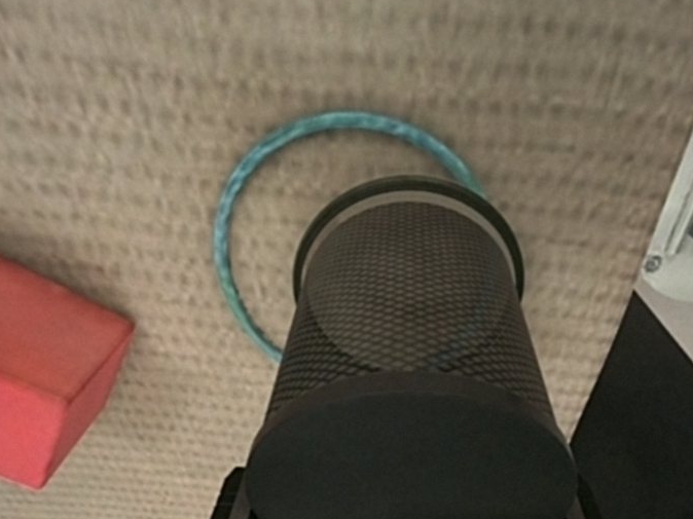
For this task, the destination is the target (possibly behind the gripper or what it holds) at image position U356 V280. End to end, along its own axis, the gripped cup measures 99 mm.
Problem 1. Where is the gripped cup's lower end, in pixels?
(407, 293)
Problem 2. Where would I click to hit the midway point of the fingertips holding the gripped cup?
(405, 460)
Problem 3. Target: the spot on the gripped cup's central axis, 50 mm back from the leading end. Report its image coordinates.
(406, 379)
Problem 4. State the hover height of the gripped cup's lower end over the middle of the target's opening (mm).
32 mm
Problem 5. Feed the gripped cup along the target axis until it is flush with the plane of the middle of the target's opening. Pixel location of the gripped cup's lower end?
(407, 261)
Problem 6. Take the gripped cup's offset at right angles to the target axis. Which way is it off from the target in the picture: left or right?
Right
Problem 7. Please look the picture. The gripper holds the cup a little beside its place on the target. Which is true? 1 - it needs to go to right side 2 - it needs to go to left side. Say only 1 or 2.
2
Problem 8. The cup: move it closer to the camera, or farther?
Farther
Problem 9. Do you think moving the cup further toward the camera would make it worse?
Yes
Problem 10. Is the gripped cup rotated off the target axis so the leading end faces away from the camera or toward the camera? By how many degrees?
Toward, 7°
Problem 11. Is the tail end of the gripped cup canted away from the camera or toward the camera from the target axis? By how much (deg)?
Away, 7°
